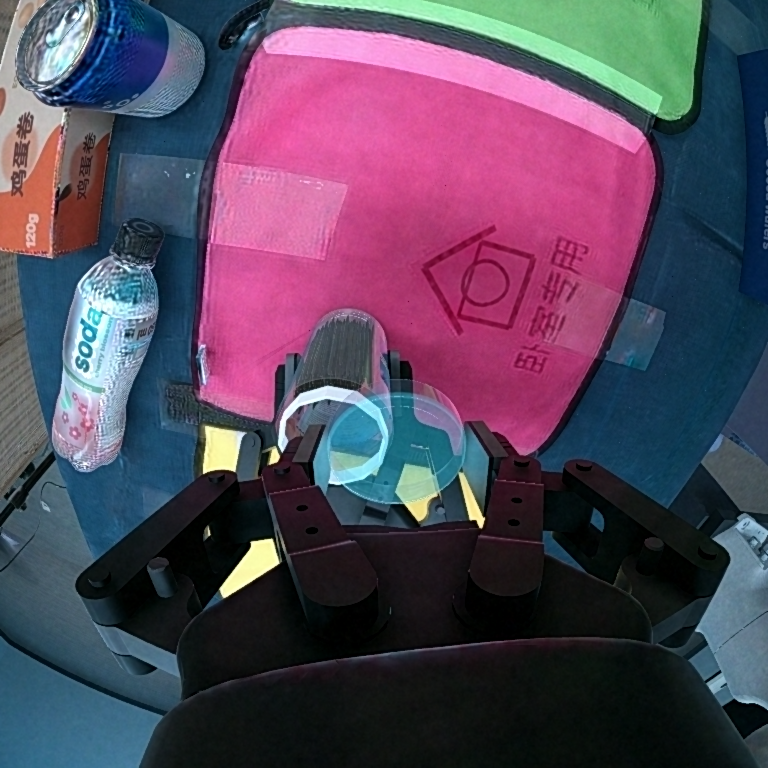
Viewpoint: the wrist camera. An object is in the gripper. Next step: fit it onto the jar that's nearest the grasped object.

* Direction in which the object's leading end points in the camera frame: [-0.02, -0.48, 0.88]
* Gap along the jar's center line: 5.7 mm
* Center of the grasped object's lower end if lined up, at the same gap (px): x=330, y=452
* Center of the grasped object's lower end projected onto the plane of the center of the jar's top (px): x=395, y=429
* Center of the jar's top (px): x=332, y=444
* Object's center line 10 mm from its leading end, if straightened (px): x=396, y=452
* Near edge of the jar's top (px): x=332, y=396
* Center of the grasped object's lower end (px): x=395, y=437
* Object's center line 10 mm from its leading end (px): x=396, y=452
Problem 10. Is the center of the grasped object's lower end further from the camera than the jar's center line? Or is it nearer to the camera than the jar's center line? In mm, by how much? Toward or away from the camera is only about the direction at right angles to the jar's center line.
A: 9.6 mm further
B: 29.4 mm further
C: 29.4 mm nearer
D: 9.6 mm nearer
D
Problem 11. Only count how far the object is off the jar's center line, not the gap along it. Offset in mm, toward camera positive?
9.6 mm
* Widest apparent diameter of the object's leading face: 133 px
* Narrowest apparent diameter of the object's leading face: 107 px
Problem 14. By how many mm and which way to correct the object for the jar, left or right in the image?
26.6 mm left
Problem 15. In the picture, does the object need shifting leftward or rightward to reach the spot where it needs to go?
It needs shifting leftward.
